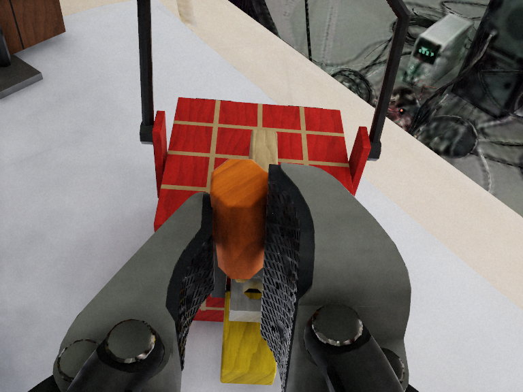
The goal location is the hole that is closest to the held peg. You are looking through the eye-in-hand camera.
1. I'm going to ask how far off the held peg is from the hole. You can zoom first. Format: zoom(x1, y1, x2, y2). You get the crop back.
zoom(150, 190, 310, 350)
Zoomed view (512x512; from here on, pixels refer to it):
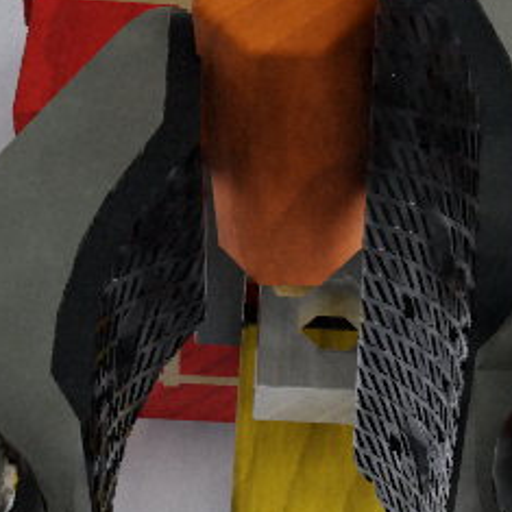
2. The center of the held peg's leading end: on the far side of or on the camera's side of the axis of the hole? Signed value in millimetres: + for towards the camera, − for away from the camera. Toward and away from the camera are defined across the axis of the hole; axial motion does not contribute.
2.6
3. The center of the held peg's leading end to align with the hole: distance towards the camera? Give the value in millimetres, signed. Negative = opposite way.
-2.6
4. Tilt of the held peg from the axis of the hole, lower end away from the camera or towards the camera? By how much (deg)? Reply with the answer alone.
Away, 13 degrees
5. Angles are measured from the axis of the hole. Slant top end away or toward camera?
away
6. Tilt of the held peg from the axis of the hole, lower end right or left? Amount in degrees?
Right, 2 degrees
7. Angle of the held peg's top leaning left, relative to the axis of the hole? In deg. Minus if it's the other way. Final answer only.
2
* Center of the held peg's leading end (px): (292, 282)
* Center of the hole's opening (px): (335, 314)
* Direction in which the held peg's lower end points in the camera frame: [-0.03, 0.51, 0.86]
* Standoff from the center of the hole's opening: 9.0 mm
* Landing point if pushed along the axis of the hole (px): (287, 330)
